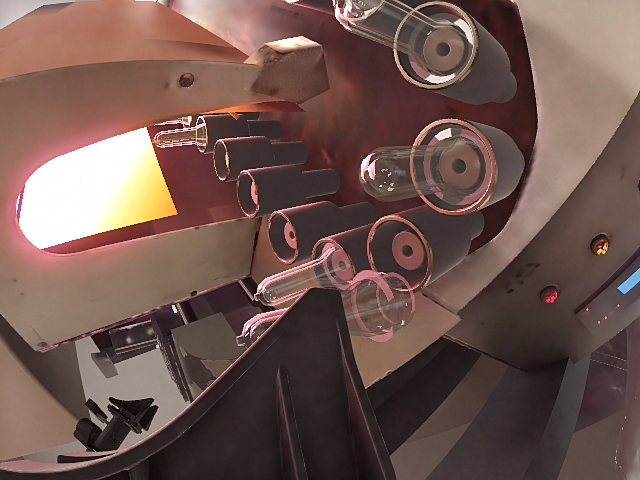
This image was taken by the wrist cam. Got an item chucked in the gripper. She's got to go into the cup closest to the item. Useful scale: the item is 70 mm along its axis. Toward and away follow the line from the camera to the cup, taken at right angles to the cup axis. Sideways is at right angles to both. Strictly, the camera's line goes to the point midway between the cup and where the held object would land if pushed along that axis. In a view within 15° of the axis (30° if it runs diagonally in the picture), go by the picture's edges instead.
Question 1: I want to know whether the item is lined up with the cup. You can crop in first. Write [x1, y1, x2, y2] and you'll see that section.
[200, 110, 510, 420]
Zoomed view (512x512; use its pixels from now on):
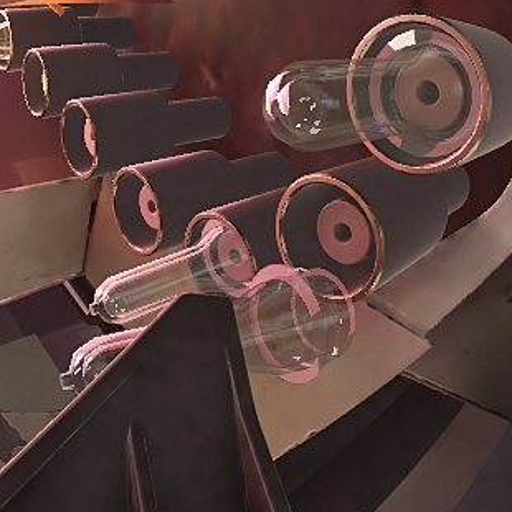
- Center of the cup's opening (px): x=324, y=241
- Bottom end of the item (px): x=321, y=313
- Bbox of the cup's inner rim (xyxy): [280, 183, 375, 296]
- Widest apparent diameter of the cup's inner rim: 118 px
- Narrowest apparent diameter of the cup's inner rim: 89 px
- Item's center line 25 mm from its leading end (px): x=245, y=336
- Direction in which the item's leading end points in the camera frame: [0.87, -0.11, 0.49]
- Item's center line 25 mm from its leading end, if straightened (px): x=256, y=352
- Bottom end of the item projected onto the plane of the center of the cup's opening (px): x=347, y=297
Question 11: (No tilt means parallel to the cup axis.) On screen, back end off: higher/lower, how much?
Higher, 10°
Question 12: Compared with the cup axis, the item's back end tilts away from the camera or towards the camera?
Away
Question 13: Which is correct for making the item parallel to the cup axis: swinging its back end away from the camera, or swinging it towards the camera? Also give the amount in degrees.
4 degrees towards
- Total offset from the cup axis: 0.0174 m
